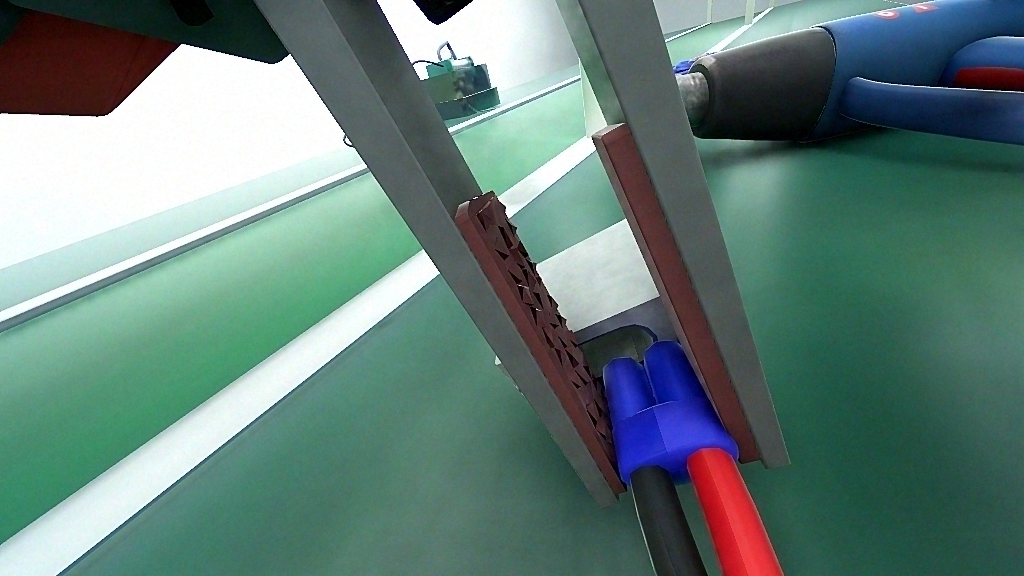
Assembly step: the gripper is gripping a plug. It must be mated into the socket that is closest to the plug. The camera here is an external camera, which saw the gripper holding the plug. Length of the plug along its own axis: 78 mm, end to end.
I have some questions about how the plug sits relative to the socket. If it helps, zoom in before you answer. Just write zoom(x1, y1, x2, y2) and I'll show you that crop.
zoom(470, 246, 800, 576)
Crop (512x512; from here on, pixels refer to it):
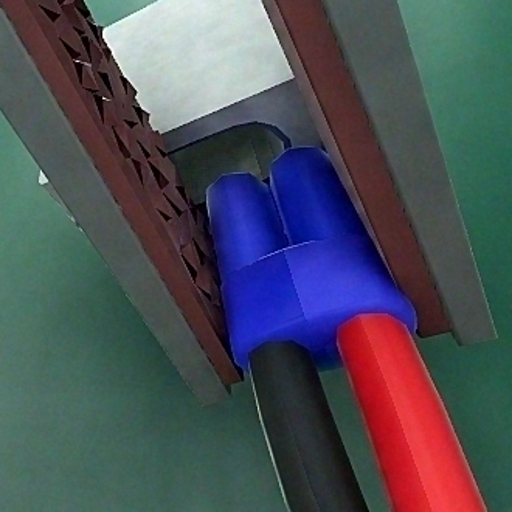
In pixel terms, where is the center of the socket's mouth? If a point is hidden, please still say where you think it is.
[214, 168]
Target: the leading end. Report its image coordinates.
[267, 180]
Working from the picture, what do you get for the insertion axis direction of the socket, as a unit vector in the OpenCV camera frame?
[0.08, -0.54, 0.84]
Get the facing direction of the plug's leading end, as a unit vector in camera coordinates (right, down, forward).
[0.08, -0.50, 0.86]
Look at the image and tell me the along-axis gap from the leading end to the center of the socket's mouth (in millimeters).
1.3
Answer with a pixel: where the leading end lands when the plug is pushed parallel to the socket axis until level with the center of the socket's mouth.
[265, 174]
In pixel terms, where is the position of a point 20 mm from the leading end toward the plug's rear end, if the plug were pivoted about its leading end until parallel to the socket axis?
[309, 314]
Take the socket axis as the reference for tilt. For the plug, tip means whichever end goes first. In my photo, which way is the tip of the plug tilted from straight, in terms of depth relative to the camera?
Away from the camera
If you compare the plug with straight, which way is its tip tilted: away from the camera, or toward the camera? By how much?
Away from the camera, 3 degrees
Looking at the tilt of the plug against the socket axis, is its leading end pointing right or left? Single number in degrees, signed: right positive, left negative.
-1
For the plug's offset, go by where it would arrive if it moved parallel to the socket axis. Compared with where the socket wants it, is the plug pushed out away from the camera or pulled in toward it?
Pushed out
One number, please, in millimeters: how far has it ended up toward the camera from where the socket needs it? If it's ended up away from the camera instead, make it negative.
-2.8 mm
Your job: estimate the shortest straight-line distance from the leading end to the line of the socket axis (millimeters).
7.1
